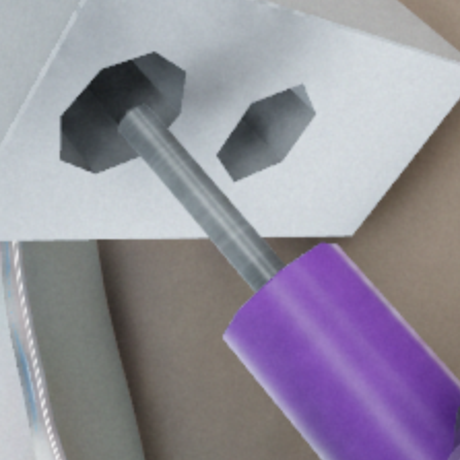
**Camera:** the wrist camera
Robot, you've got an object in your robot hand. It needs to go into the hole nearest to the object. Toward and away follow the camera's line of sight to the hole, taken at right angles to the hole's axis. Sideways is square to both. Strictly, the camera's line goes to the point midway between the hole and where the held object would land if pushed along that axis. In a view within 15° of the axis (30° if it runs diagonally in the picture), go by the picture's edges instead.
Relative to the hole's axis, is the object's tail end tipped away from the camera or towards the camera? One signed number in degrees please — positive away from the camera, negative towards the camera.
12
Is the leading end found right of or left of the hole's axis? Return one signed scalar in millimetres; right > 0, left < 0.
1
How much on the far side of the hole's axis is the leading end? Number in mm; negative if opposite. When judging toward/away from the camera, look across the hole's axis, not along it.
0
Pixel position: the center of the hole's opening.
(124, 115)
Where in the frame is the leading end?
(130, 115)
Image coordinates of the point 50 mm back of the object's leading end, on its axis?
(343, 364)
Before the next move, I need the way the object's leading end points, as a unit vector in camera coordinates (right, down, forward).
[-0.63, -0.72, 0.29]
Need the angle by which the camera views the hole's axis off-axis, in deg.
53°
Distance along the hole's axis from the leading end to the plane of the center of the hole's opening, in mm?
1 mm
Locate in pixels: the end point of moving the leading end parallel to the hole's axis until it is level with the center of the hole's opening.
(126, 110)
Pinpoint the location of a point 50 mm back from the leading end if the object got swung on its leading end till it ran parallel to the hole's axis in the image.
(333, 352)
